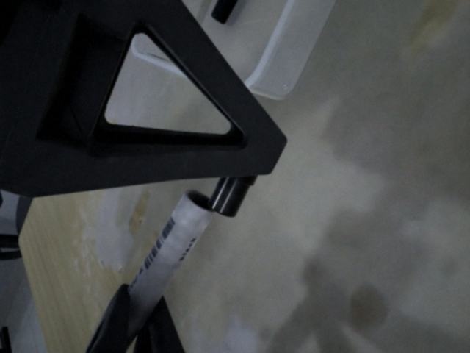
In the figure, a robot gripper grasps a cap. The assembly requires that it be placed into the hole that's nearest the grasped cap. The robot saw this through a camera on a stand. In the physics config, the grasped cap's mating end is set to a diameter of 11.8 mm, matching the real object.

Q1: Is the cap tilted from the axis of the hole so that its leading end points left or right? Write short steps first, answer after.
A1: Leading end at (221, 210)
10 mm back along its center line: (232, 187)
If it were straight, that would be at (235, 189)
The difference has a component of 3.2 px left
At about 2.66 px/mm, that's 3.2 / 2.66 = 1.2 mm
Its back end leans asin(1.2 / 10) = 7° that way, so its leading end points right
So: Right

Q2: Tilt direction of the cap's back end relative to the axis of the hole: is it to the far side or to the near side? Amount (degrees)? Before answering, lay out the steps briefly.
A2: If it were straight, the cap would be seen about 68° from end-on
It's seen about 73° from end-on
Its back end leans 73 - 68 = 5° to the far side, so its leading end points to the near side
So: 5 deg to the far side

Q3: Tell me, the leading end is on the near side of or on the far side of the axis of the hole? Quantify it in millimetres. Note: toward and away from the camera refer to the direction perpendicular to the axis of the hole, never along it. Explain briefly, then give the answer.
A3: Leading end at (221, 210), hole at (201, 200)
Gap along the axis ≈ 1.2 mm
Pushed straight in, it lands at (220, 212)
Its miss has a component of 0.9 px to the near side
Scale that way ≈ 1.0 px/mm
Offset = 0.9 / 1.0 = 0.9 mm
So: 0.9 mm to the near side

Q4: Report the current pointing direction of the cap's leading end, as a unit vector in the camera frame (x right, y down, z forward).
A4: [-0.42, 0.89, 0.18]

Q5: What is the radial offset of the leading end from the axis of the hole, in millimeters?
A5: 8.6
